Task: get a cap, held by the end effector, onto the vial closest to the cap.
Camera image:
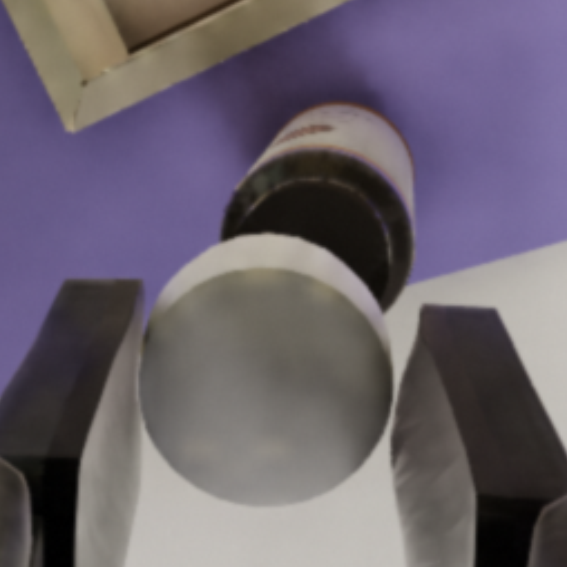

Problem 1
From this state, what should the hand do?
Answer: Tilt the cap's back end 5° left, pivoting on its leading end. Move the cap 1.9 mm right and 0.7 mm up in the image. Then slide it straight on.
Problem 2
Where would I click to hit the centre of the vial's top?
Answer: (309, 264)
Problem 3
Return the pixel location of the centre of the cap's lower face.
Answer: (267, 341)
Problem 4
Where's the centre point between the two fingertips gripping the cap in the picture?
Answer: (263, 392)
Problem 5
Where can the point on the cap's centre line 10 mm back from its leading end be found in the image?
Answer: (264, 376)
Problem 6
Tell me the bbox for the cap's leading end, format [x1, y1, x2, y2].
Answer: [156, 232, 379, 445]
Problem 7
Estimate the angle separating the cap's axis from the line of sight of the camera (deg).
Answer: 18°
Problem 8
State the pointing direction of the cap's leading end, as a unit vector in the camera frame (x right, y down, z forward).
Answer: [0.06, -0.23, 0.97]
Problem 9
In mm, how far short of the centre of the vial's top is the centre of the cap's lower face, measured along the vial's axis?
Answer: Can't tell exactly when looking along the axis: about 21 to 36 mm. A look from the side would help.
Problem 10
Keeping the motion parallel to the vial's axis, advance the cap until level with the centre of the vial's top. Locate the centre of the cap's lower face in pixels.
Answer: (293, 270)
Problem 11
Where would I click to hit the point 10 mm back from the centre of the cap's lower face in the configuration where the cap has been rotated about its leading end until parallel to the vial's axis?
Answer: (254, 375)
